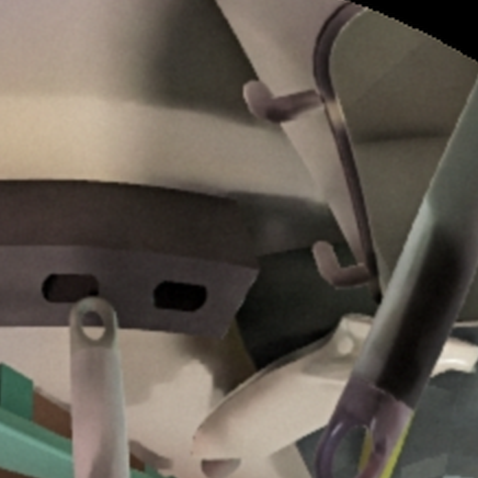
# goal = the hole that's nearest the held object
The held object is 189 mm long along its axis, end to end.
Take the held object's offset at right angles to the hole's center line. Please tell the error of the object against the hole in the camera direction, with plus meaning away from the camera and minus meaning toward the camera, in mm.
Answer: +3.5 mm
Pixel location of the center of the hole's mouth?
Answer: (70, 288)
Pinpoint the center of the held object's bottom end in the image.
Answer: (91, 300)
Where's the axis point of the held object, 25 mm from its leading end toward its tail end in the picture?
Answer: (95, 362)
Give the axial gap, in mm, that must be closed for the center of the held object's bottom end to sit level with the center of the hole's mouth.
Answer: 2.0 mm
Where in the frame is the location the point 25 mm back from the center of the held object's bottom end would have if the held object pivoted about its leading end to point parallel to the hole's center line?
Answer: (94, 361)
